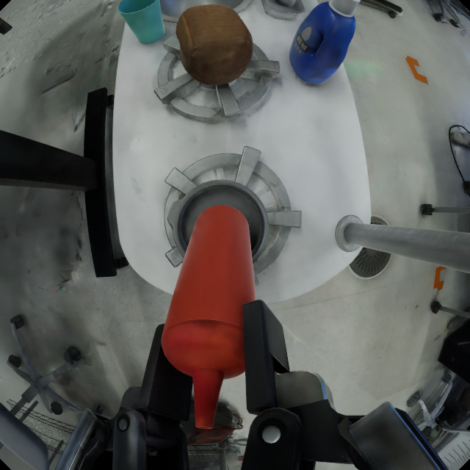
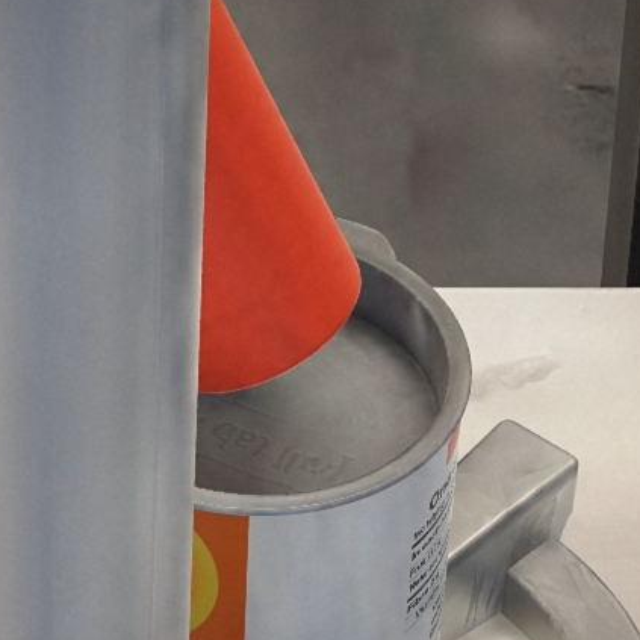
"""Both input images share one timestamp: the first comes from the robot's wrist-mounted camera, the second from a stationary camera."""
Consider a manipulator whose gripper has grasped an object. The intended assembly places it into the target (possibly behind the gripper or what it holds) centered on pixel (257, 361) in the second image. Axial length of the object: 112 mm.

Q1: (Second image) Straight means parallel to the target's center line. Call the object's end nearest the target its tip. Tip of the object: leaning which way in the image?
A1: Right
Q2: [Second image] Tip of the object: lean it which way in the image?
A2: Left
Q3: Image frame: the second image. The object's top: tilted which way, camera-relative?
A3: Away from the camera.
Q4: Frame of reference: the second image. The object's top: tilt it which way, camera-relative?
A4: Toward the camera.
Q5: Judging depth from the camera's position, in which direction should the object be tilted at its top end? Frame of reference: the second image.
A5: Toward the camera's position
